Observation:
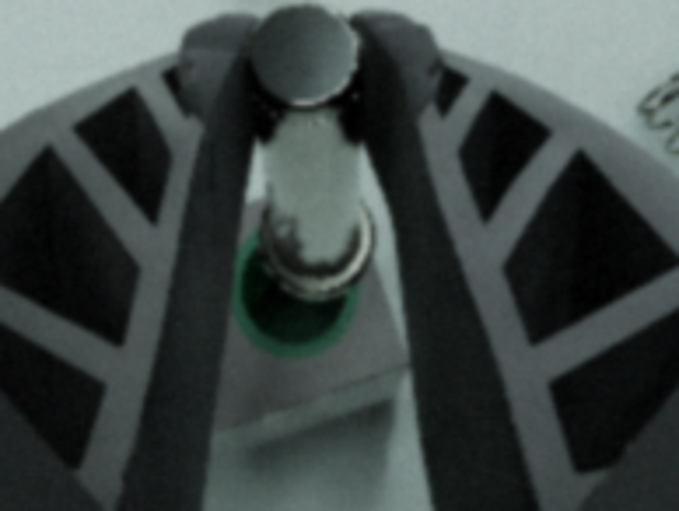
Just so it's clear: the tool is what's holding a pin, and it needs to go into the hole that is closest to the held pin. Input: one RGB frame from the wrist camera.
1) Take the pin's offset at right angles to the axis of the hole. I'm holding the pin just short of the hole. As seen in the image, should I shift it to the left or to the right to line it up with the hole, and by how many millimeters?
To the left, 4.3 mm
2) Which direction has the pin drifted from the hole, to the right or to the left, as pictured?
It has drifted to the right.
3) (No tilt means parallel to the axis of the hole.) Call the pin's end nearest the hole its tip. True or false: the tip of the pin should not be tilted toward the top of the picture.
False
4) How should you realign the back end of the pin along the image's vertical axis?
Tilt it down
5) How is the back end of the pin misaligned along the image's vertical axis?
Tilted up
